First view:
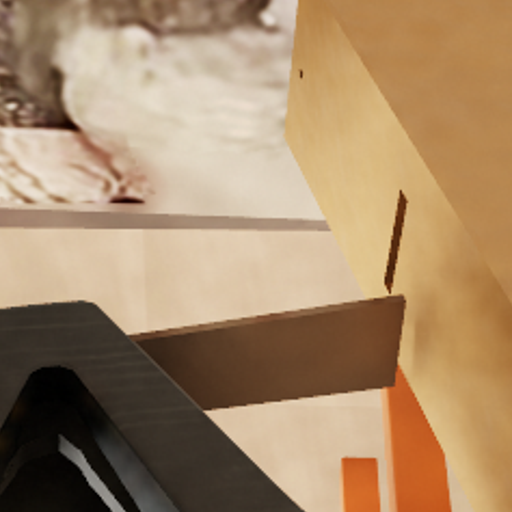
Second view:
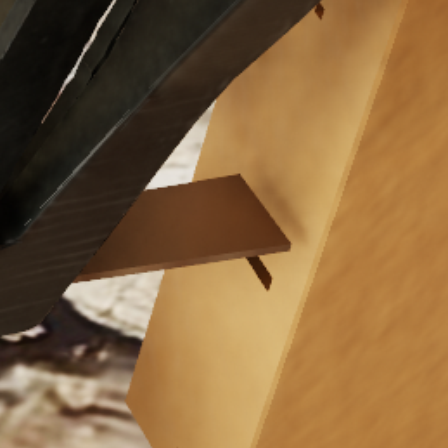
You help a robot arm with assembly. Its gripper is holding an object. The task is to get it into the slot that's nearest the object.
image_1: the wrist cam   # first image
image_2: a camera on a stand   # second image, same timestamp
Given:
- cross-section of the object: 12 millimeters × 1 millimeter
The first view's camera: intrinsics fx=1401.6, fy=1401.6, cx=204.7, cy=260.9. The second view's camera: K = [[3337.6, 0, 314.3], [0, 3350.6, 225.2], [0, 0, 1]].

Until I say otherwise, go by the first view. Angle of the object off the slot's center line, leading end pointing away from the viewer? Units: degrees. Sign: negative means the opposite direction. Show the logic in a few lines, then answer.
If it were straight, the object would be seen about 70° from end-on
It's seen about 72° from end-on
Its back end leans 72 - 70 = 2° away from the viewer, so its leading end points toward the viewer
Final answer: -2

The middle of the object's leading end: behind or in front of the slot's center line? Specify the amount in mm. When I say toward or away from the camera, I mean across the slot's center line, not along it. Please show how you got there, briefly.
The first view: leading end at [398, 341], slot at [395, 243]
The second view: leading end at [264, 211], slot at [244, 245]
Let g be the gap along the axis, d the offset away from the first view's camera, and s the offset downward in the first view
s ≈ 10.1 mm
In the first view it looks 1.0 mm out along the axis: 0.94 g + 0.35 d - 0.01 s = 1.0
In the second view it looks -3.2 mm across the axis (down is positive): 1.0 d + 0.02 s = -3.2
Solving: g = 2.4 mm, d = -3.4 mm
Final answer: 3.4 mm in front

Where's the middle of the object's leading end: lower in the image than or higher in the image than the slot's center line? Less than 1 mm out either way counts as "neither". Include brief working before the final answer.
Leading end at [398, 341], slot at [395, 243]
Gap along the axis ≈ 2.5 mm
Pushed straight in, it lands at [421, 338]
Its miss has a component of 97.4 px toward the bottom of the picture
Scale that way ≈ 9.6 px/mm
Offset = 97.4 / 9.6 = 10.1 mm
Final answer: lower
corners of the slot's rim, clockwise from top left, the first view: [400, 188], [407, 200], [390, 296], [383, 283]
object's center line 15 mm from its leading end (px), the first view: [257, 362]
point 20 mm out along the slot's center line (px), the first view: [212, 268]
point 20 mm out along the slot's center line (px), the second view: [82, 268]
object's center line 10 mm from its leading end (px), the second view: [183, 226]
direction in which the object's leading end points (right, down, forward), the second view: [0.86, -0.15, 0.49]
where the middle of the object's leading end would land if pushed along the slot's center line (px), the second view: [284, 209]
